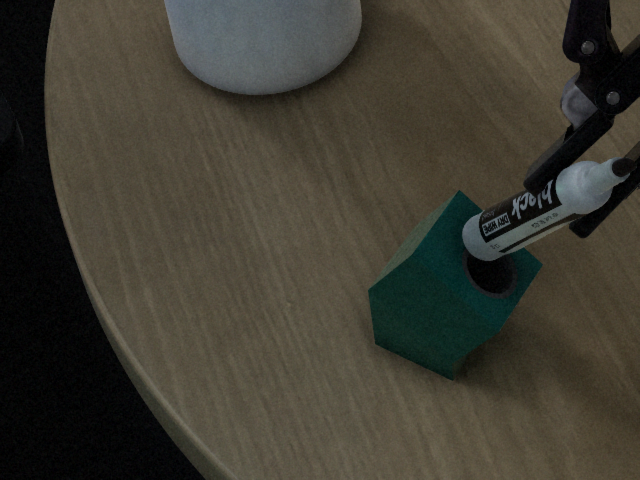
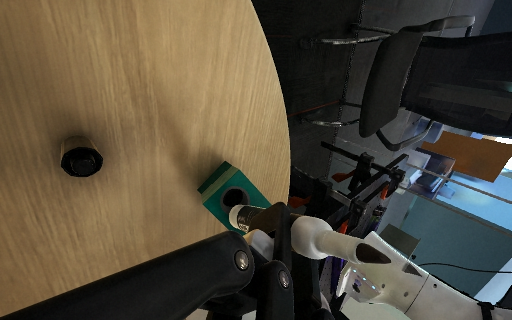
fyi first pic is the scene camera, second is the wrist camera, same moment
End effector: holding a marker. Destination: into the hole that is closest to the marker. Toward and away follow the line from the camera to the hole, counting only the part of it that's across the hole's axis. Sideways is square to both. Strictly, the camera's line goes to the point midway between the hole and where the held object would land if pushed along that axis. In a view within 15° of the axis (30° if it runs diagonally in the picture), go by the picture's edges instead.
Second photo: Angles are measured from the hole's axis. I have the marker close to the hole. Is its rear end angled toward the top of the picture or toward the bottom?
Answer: Top

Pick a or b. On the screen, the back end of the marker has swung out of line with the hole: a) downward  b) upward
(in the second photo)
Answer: b

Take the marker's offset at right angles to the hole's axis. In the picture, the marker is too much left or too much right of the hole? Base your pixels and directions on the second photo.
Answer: Too much right

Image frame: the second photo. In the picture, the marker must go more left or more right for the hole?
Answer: More left

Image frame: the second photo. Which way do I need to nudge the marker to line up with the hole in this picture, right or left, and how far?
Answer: Left, 2.3 mm

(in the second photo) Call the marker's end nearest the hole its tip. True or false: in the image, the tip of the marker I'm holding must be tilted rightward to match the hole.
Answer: True

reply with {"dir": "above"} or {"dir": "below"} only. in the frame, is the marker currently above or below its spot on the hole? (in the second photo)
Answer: {"dir": "below"}

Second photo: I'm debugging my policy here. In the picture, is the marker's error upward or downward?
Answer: Downward
